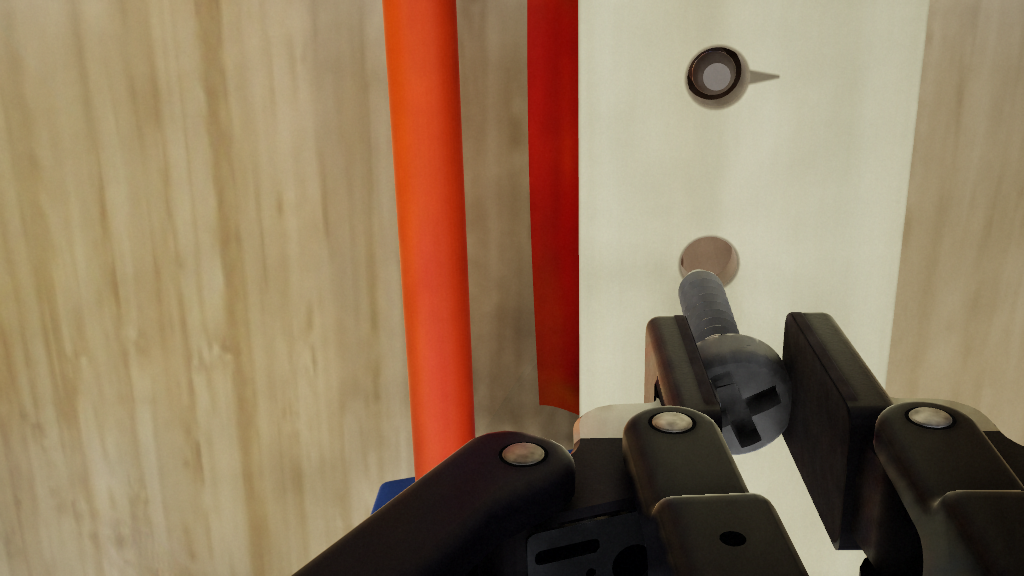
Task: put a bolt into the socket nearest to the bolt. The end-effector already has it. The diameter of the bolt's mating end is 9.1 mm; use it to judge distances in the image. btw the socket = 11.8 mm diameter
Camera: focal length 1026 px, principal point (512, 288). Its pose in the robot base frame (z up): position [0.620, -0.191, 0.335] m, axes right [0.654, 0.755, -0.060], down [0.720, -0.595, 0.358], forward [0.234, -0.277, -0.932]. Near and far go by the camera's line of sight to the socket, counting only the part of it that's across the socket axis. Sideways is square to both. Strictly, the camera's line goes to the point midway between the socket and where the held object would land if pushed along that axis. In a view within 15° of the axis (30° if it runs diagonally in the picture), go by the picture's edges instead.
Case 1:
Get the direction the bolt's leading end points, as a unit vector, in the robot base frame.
[-0.06, 0.03, -1.00]
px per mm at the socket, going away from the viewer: 4.3
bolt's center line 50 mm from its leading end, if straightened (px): (732, 391)

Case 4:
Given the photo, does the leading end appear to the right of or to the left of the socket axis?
left

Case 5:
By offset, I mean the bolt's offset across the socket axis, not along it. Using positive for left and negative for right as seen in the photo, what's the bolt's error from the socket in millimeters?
+3.3 mm

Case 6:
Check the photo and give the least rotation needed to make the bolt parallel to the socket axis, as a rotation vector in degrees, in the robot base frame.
[-2, -4, 0]
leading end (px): (697, 281)
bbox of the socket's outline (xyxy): [680, 237, 737, 290]

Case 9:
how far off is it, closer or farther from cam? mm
closer, 2.1 mm

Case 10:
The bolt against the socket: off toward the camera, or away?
toward the camera
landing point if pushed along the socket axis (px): (691, 260)

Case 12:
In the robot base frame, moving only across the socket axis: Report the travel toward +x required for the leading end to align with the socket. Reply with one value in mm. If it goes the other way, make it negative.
+3.1
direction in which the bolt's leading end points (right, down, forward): [0.04, -0.42, 0.91]

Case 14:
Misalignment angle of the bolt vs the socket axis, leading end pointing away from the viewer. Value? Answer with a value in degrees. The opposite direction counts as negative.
-4

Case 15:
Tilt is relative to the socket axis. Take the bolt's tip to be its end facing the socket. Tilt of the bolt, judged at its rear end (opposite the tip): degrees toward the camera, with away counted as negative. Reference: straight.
-4°
